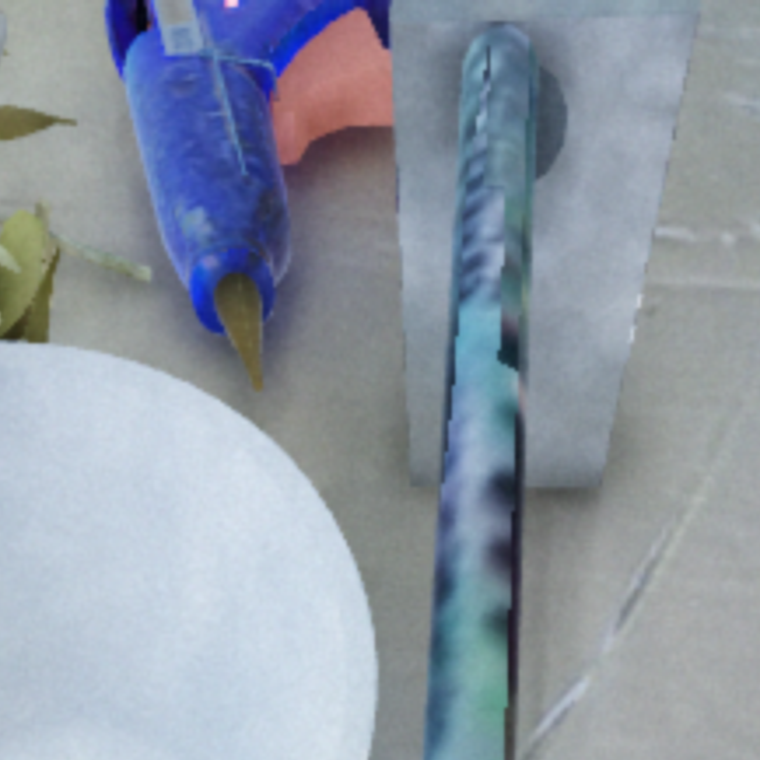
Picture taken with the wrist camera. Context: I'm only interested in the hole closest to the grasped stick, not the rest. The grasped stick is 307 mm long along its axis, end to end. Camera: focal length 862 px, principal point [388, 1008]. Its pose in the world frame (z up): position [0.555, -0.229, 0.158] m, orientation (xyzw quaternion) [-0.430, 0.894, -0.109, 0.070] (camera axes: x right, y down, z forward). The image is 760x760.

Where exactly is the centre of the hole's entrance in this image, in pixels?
[514, 128]
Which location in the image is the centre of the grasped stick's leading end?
[499, 74]
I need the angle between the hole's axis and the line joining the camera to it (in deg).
30°
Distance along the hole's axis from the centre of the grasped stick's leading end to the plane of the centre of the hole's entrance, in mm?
3.0 mm
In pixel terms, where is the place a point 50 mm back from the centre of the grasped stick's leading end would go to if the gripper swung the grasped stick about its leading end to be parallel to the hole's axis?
[482, 362]
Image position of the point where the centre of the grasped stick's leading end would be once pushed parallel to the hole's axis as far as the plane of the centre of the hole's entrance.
[500, 59]
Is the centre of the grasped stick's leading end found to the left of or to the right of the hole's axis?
left
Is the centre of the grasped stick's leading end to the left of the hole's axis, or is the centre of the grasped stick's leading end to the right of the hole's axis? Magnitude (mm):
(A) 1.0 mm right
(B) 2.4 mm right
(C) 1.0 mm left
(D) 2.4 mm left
D
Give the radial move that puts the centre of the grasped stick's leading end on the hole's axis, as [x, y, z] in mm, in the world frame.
[-1.8, -1.9, -7.5]
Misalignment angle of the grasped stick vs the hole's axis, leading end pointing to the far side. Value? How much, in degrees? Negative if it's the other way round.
-4
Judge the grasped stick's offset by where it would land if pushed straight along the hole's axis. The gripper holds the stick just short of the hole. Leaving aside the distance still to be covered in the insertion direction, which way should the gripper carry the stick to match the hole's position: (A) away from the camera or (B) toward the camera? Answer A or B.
A
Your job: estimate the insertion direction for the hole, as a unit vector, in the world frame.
[0.73, -0.68, 0.00]
